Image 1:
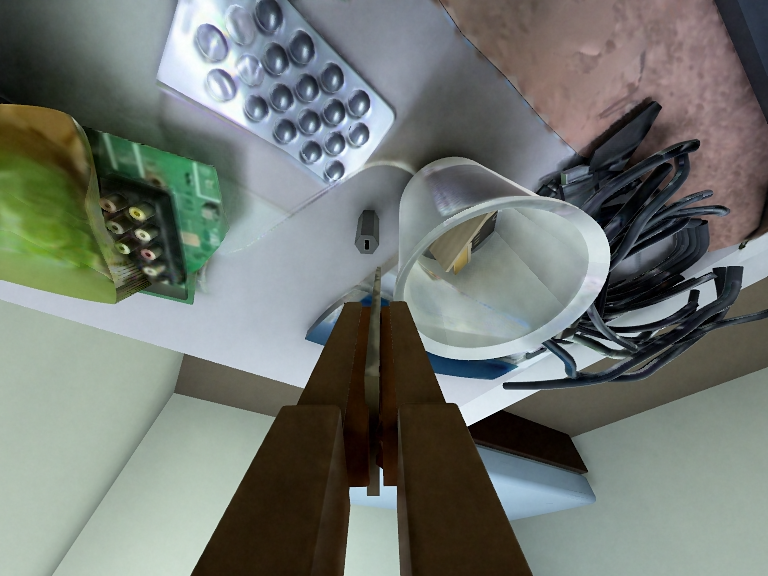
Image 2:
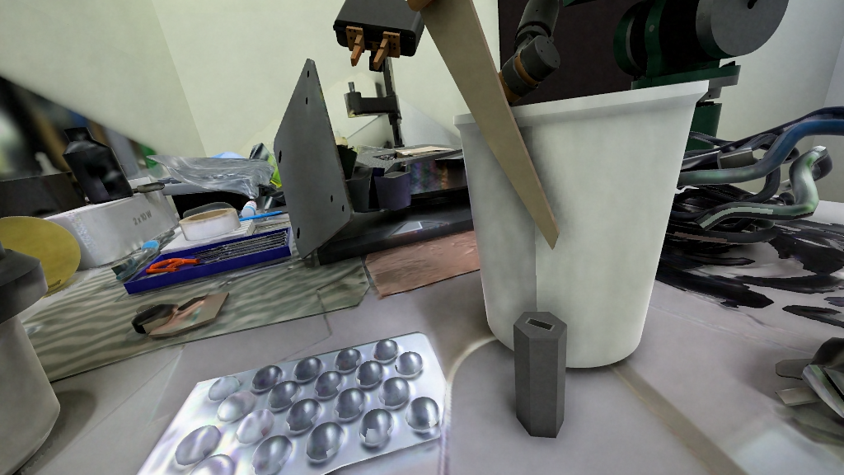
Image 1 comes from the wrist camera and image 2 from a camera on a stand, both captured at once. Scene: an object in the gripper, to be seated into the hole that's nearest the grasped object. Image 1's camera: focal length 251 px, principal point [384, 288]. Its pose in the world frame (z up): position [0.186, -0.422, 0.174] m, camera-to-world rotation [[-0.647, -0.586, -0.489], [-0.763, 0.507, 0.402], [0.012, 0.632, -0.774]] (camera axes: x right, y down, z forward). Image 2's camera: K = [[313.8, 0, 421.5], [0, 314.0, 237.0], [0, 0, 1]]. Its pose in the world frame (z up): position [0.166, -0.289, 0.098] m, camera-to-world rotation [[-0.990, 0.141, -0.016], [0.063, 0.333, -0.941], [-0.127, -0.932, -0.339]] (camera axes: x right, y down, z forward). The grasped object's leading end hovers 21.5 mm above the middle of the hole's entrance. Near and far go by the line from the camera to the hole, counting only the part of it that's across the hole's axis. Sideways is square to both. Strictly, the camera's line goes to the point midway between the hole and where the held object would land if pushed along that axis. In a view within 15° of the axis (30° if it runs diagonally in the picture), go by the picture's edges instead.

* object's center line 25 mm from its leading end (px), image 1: [378, 278]
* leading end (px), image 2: [554, 248]
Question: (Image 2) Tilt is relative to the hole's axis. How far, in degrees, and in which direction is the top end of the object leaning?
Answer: 21.9° to the left
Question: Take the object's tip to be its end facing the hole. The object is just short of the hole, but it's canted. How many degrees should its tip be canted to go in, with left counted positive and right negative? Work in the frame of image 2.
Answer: +21.9°
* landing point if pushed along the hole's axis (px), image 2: [553, 312]
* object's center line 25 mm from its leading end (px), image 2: [519, 168]
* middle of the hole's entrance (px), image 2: [539, 324]
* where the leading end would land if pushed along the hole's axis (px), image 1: [379, 247]
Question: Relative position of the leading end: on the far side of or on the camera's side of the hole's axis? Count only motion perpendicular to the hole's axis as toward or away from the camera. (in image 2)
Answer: far side
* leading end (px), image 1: [378, 267]
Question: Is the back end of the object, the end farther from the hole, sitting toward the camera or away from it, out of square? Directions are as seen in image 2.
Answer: Away from it
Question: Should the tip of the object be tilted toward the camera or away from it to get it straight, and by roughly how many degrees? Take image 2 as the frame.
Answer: Away from the camera, 6.6°
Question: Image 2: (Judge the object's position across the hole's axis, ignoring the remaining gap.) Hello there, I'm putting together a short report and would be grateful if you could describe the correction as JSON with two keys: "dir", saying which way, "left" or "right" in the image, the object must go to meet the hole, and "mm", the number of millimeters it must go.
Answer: {"dir": "left", "mm": 4}
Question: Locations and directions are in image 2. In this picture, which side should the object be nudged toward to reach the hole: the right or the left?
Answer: It should be nudged toward the left.
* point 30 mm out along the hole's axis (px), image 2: [539, 228]
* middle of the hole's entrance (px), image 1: [366, 244]
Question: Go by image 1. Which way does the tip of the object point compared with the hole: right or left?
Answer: Right
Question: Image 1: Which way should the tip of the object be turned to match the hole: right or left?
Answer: Left
